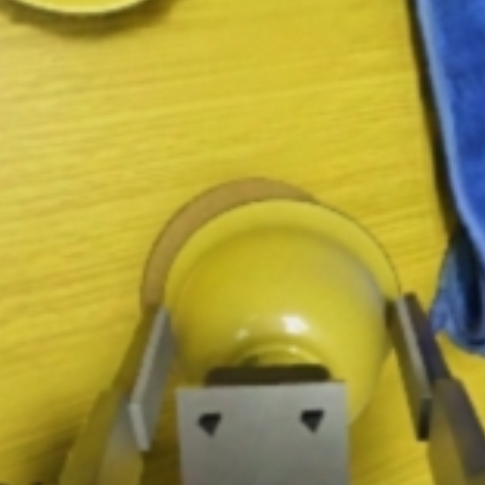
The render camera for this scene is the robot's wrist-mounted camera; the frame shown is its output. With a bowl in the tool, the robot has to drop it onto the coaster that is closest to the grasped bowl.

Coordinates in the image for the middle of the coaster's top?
(256, 293)
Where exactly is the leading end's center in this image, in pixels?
(281, 313)
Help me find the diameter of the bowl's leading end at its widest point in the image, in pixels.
239 px
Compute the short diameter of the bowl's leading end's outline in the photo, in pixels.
215 px
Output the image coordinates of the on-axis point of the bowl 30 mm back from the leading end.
(280, 352)
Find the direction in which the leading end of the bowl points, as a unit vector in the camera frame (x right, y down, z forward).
[0.02, -0.40, 0.92]
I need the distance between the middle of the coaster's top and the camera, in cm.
25.6 cm
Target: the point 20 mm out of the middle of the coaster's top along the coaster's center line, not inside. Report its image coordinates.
(275, 306)
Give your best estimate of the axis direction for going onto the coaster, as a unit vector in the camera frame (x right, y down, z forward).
[-0.42, -0.25, 0.88]
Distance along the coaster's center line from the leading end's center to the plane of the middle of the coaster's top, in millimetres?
Hard to tell at this size: roughly 20 to 46 mm. A closer look would help.
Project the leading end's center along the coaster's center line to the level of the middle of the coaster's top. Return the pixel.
(254, 294)
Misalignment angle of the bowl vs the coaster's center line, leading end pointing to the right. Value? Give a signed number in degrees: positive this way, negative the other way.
+25.2
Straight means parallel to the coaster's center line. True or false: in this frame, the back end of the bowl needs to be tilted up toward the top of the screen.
True
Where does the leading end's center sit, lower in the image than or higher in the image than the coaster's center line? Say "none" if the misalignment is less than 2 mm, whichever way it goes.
none
